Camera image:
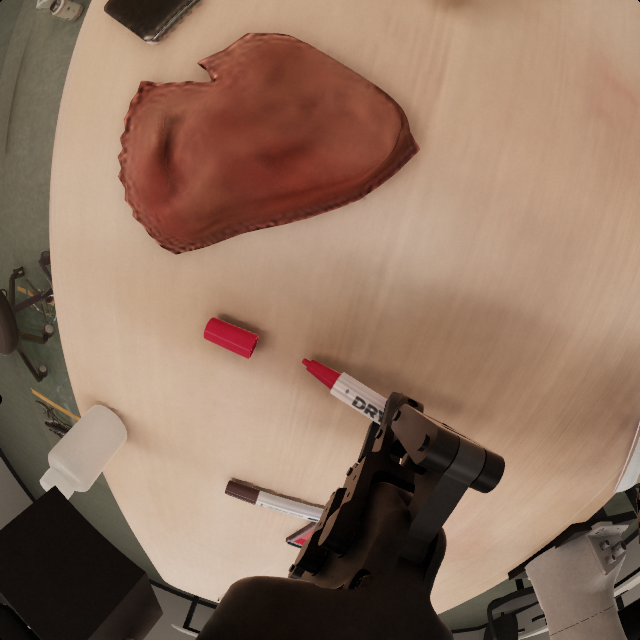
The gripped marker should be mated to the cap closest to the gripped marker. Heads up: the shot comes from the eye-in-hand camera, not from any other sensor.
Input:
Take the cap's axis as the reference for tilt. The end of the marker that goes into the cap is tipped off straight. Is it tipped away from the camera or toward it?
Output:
away
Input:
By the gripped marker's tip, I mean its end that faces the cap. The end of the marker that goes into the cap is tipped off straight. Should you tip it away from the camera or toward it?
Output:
toward
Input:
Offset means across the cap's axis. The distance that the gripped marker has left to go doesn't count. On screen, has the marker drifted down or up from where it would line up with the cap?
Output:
Up
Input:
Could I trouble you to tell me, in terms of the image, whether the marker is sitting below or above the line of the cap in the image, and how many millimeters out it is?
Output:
Above, 4.2 mm
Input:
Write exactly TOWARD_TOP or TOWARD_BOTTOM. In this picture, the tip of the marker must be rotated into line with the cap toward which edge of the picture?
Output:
TOWARD_BOTTOM
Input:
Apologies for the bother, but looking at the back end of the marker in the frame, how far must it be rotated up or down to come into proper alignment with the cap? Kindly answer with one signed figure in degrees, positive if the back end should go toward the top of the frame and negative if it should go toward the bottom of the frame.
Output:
+12°
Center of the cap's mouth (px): [253, 347]
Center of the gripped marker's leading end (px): [303, 360]
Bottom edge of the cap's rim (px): [249, 357]
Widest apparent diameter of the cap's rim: 22 px
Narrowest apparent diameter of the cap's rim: 3 px
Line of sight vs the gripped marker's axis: 75°
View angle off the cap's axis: 83°
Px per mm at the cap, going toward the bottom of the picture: 1.6
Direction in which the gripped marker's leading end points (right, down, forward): [-0.82, -0.50, 0.28]
